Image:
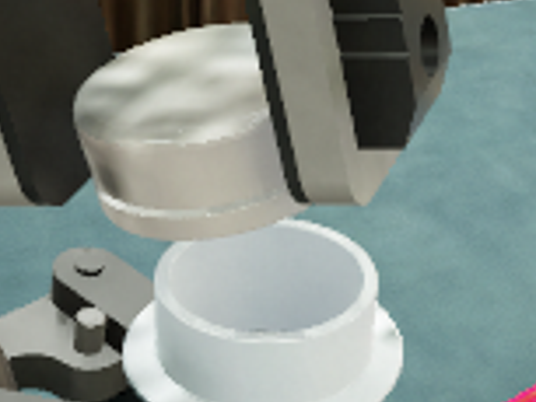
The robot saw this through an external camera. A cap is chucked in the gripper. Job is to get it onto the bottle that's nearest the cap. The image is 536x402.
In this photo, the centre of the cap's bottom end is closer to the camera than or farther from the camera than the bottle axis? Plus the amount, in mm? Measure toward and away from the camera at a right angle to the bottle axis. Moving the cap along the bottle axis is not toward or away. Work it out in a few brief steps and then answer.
Leading end at (231, 171), bottle at (268, 274)
Gap along the axis ≈ 12.6 mm
Pushed straight on, it lands at (229, 261)
Its miss has a component of 12.5 px farther from the camera
Scale that way ≈ 5.06 px/mm
Offset = 12.5 / 5.06 = 2.5 mm
So: 2.5 mm farther
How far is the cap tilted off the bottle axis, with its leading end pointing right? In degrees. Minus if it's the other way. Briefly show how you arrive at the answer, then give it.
Leading end at (231, 171)
10 mm back along its center line: (206, 95)
If it were straight, that would be at (232, 96)
The difference has a component of 25.5 px left
At about 9.75 px/mm, that's 25.5 / 9.75 = 2.6 mm
Its top leans asin(2.6 / 10) = 15° that way, so its leading end points right
So: 15
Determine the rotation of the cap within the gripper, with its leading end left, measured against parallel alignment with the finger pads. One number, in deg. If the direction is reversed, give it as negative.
0
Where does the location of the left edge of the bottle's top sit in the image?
(153, 272)
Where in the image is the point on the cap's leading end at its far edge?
(235, 113)
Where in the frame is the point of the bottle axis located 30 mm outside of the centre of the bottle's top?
(275, 50)
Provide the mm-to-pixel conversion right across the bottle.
9.0
